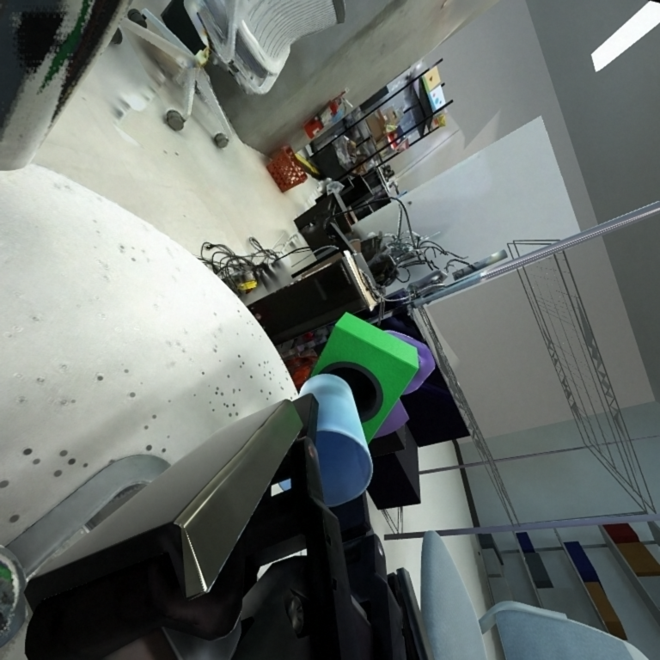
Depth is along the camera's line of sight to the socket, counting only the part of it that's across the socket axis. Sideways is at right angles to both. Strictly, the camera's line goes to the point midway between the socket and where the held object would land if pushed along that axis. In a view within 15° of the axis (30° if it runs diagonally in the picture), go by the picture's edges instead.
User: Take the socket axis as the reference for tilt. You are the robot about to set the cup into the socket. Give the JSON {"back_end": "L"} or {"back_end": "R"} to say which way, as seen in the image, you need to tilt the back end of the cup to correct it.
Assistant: {"back_end": "L"}

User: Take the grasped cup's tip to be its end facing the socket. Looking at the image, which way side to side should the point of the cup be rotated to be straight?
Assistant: Right

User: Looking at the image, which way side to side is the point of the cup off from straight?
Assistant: Left

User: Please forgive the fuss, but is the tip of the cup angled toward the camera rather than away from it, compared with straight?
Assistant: No

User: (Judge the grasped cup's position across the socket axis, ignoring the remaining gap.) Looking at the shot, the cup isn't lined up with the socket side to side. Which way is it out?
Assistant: Left

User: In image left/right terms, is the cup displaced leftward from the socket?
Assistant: Yes
